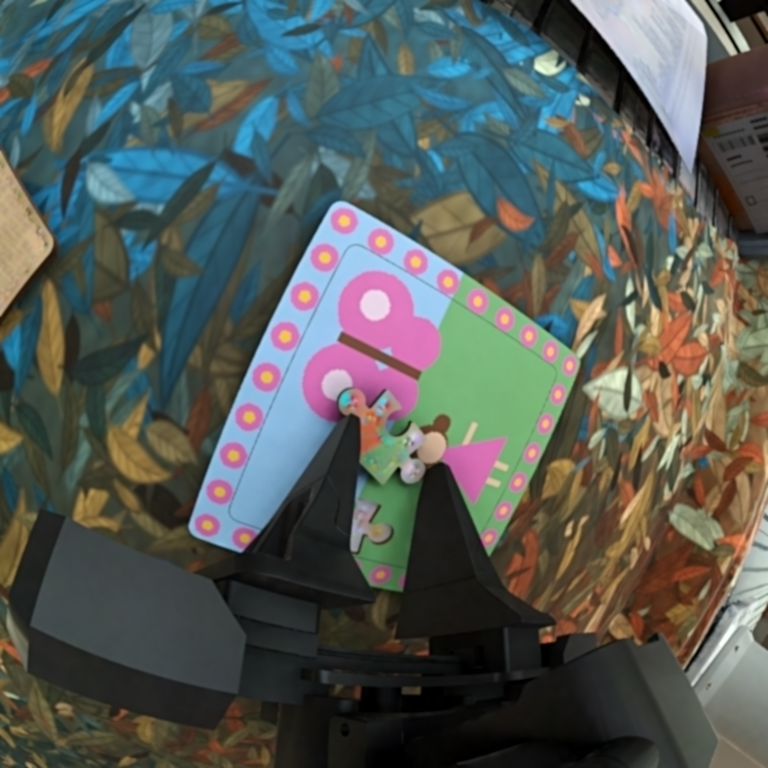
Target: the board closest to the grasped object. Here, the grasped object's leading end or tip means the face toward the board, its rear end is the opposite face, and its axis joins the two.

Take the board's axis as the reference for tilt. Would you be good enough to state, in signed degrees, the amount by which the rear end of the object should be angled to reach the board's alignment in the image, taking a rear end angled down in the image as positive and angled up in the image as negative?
-3.8°

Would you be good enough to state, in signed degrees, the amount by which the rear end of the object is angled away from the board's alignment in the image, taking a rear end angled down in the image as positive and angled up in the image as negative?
+3.8°

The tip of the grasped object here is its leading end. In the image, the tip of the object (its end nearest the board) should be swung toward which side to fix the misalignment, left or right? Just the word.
right

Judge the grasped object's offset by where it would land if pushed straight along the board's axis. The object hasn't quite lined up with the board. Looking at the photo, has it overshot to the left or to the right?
It has overshot to the left.

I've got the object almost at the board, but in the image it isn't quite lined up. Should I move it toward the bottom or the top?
bottom

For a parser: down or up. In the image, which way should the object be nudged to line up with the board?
down

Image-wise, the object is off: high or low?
High
